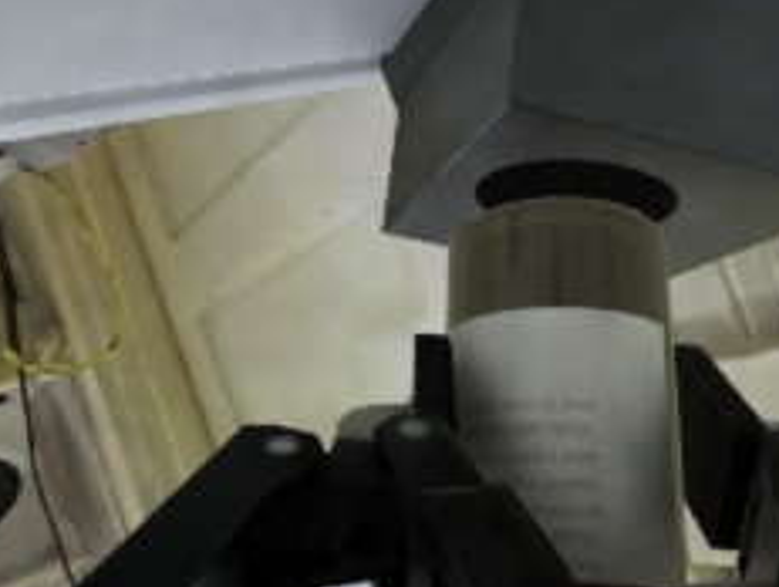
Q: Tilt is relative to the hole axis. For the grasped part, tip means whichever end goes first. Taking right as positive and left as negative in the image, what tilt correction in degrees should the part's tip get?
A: 5.1°
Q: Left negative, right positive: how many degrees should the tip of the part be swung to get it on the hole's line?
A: 5.1°
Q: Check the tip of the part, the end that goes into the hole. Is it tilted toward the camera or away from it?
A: Away from it
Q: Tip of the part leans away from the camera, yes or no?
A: Yes
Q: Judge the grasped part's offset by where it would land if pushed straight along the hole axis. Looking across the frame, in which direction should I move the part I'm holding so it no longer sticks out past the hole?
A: To the right.
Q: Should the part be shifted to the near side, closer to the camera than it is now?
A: No
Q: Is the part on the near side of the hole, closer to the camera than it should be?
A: Yes
